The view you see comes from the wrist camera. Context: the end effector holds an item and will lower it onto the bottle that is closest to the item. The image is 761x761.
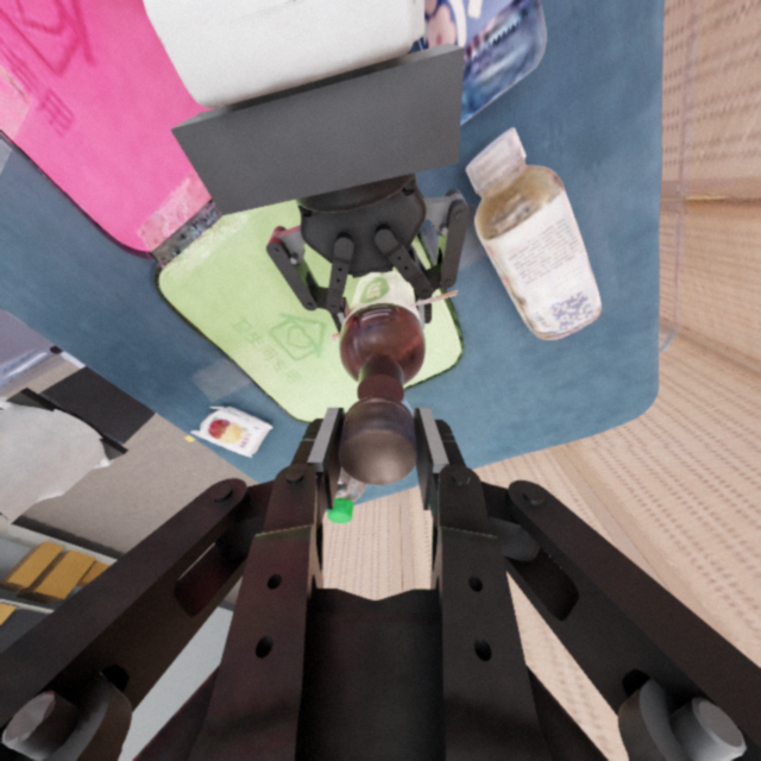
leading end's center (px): (378, 423)
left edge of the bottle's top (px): (356, 393)
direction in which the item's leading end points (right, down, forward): [0.01, -0.49, 0.87]
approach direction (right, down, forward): [0.02, -0.59, 0.80]
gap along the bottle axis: 30.8 mm
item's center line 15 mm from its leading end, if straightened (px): (377, 449)
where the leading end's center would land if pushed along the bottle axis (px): (380, 384)
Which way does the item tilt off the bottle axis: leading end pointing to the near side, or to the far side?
far side
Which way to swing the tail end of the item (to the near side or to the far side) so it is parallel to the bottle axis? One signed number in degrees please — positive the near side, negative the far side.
-6.8
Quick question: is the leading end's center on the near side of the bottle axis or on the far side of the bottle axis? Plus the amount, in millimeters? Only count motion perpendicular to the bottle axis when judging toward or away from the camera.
7.0 mm to the near side
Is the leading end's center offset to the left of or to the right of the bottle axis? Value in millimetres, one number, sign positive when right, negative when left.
-0.2
